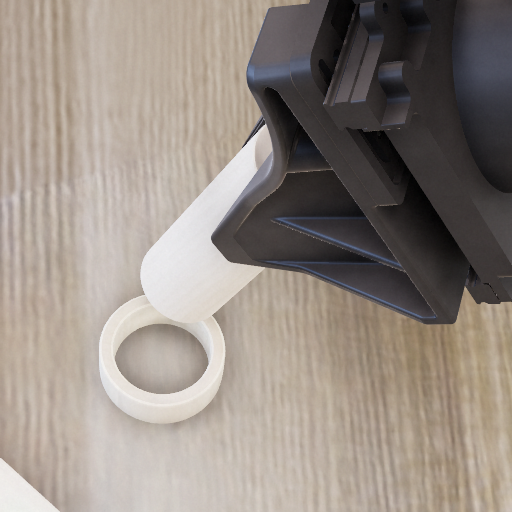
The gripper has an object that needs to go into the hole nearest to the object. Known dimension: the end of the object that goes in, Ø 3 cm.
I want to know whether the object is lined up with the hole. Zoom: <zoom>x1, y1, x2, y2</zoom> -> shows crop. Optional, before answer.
<zoom>80, 180, 350, 450</zoom>
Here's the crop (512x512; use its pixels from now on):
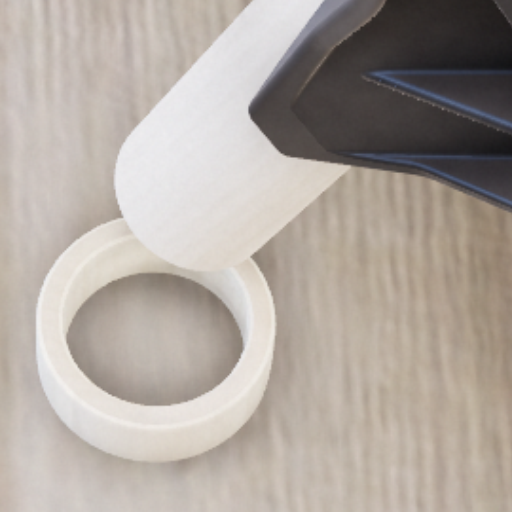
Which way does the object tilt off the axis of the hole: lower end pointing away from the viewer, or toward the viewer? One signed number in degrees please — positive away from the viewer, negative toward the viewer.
4.8
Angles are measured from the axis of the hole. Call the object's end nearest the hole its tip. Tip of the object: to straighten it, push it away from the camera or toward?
Toward
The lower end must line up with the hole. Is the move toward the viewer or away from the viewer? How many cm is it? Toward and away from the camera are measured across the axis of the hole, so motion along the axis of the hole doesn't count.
Toward, 1.85 cm
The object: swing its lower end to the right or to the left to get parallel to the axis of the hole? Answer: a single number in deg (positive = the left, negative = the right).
-19.7
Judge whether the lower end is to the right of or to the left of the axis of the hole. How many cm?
Right, 0.54 cm
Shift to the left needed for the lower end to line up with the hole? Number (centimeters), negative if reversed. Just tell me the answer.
0.54
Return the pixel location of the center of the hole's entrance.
(155, 318)
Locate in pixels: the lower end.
(195, 190)
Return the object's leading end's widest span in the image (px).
171 px
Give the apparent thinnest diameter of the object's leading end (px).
147 px
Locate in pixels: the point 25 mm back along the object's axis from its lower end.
(250, 137)
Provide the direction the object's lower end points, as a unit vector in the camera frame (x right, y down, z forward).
[-0.41, 0.37, 0.84]
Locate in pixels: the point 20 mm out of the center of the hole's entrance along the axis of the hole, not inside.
(158, 266)
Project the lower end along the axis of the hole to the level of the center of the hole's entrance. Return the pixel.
(192, 226)
